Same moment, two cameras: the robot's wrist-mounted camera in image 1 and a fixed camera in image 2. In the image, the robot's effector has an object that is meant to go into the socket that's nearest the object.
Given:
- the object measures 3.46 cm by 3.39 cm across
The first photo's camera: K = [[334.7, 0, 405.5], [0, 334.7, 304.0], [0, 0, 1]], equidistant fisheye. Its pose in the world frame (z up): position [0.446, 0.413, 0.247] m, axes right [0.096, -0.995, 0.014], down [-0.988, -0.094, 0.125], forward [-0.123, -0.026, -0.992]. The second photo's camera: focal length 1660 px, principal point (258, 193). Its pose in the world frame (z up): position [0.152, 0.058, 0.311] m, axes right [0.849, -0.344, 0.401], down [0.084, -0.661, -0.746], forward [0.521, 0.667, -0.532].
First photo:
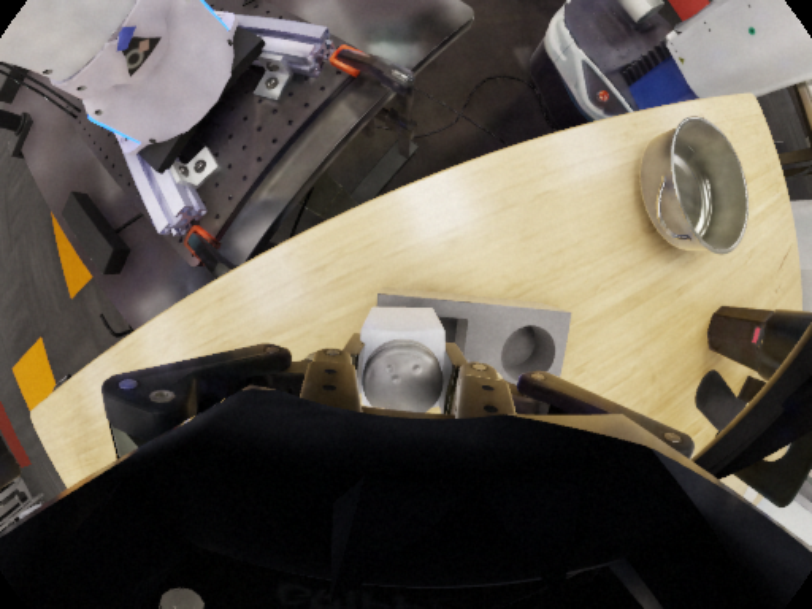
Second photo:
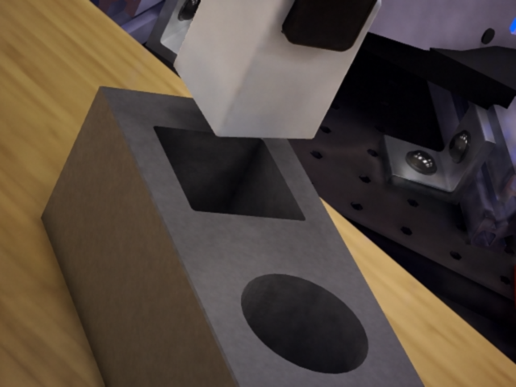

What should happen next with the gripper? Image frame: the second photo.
Twist the object 5° clockwise, as seen from its tail end. Shift the object 6 mm right and 20 mm to the near side. Then push it straight in.
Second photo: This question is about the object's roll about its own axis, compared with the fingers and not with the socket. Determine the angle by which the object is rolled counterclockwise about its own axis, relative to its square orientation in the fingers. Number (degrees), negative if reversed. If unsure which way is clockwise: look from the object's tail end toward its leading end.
+6
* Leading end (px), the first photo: (401, 337)
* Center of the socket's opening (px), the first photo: (433, 347)
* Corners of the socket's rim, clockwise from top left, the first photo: (405, 313), (468, 319), (460, 379), (399, 375)
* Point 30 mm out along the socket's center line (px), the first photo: (439, 362)
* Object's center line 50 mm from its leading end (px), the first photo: (402, 369)
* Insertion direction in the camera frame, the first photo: [-0.01, -0.13, 0.99]
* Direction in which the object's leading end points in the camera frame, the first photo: [-0.01, -0.16, 0.99]
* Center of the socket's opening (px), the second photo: (229, 173)
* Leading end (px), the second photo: (242, 102)
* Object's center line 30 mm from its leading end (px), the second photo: (280, 21)
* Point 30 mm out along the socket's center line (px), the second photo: (270, 93)
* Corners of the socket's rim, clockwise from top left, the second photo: (152, 125), (262, 138), (307, 221), (192, 210)
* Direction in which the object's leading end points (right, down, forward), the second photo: [-0.37, 0.75, 0.56]
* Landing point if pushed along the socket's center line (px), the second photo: (227, 132)
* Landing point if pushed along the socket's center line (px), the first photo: (401, 333)
